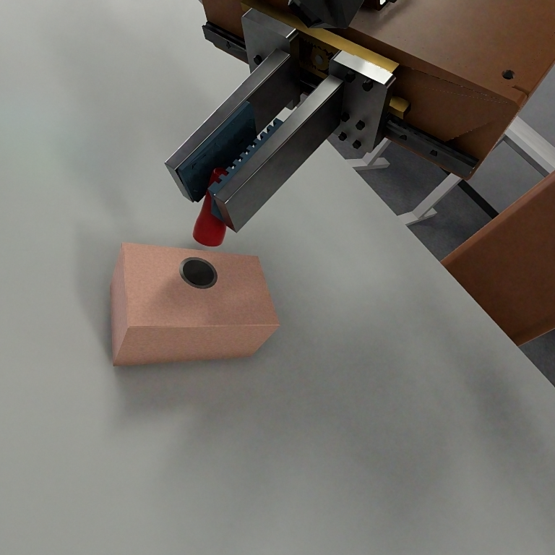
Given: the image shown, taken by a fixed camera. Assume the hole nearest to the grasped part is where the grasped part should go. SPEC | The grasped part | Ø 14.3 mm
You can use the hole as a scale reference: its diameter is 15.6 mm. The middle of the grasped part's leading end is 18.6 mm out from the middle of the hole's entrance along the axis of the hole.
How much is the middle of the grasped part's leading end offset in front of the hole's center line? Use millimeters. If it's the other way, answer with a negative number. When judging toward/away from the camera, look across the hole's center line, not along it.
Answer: -4.9

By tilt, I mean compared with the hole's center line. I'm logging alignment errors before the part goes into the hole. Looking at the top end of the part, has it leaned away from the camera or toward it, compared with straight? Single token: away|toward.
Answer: away

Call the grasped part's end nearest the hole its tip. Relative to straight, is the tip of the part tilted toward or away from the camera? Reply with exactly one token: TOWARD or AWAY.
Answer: TOWARD

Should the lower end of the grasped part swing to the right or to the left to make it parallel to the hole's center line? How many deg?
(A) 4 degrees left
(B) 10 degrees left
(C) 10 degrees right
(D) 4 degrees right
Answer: B
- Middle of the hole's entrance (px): (198, 272)
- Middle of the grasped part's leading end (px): (207, 237)
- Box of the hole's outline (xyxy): [182, 259, 214, 285]
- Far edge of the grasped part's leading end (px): (212, 230)
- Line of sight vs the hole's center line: 42 degrees
